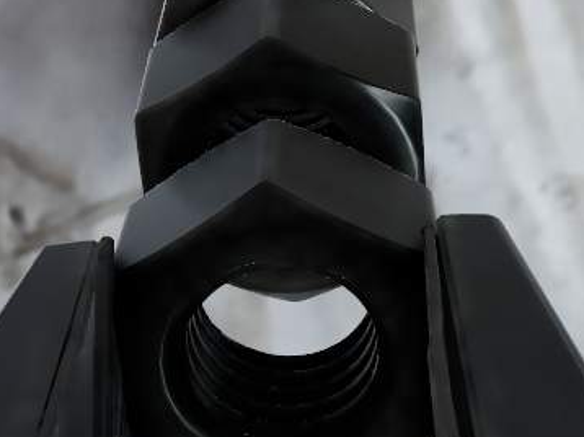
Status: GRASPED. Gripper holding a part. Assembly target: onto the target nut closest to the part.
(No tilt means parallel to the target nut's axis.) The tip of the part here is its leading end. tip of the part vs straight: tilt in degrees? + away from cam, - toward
+10°
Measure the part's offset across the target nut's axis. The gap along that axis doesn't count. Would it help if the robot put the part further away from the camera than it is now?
No
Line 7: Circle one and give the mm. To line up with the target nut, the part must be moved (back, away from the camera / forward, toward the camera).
Forward, toward the camera, 2.8 mm
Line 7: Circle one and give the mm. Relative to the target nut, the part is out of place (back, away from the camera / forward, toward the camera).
Back, away from the camera, 2.8 mm
